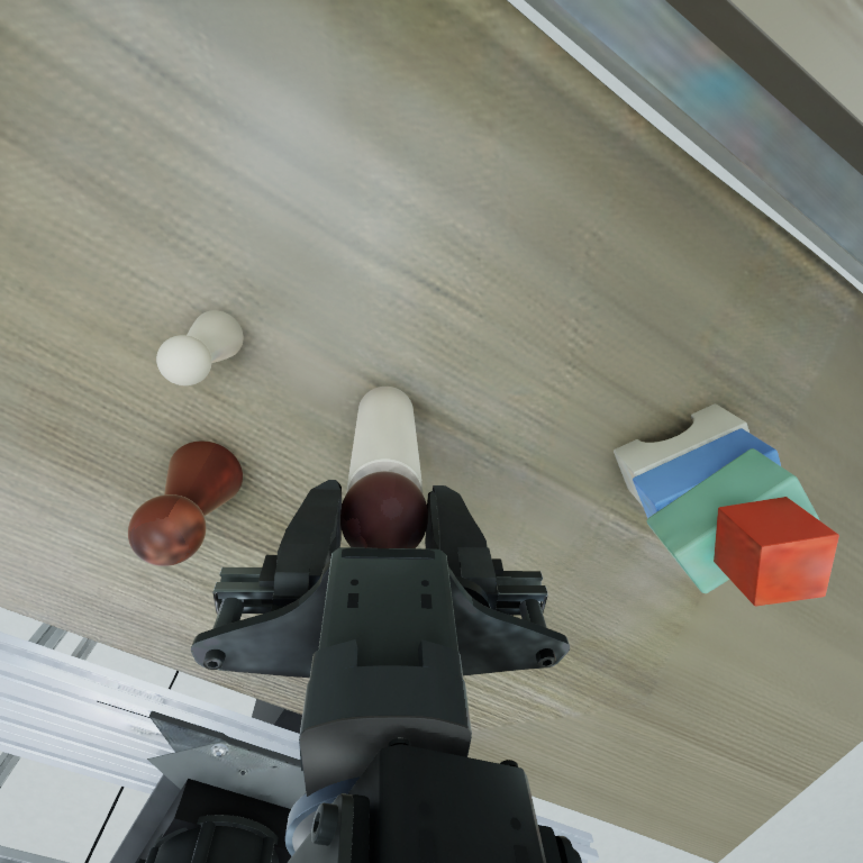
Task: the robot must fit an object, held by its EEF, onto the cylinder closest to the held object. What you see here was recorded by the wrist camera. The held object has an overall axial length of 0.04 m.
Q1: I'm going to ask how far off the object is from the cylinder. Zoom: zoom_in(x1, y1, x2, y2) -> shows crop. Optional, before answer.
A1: zoom_in(300, 450, 450, 600)
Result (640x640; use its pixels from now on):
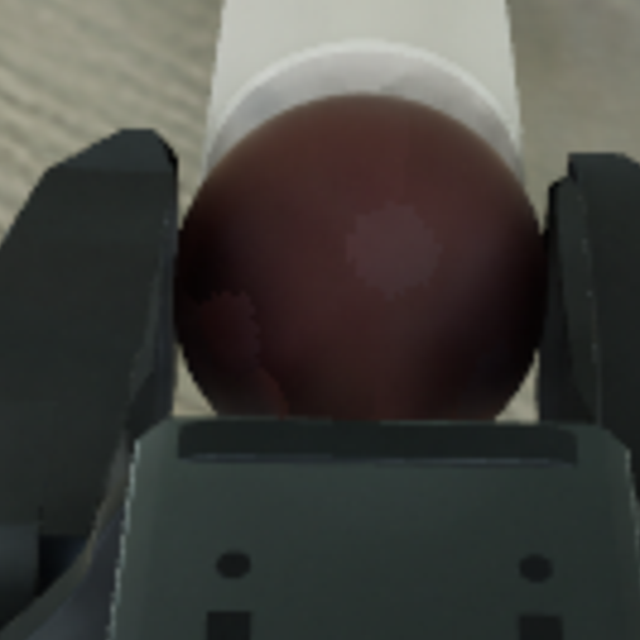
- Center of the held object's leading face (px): [362, 231]
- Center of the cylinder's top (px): [363, 195]
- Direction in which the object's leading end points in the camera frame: [-0.07, -0.37, 0.93]
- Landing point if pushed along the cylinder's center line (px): [362, 226]

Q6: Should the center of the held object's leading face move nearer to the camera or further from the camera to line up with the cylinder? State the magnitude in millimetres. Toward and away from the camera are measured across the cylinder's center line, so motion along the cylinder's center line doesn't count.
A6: 3 mm nearer

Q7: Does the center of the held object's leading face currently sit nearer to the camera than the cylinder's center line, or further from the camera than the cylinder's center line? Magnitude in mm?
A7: 3 mm further

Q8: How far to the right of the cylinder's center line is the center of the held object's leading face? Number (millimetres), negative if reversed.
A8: 0

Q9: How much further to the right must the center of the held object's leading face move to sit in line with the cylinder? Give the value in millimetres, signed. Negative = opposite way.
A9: 0
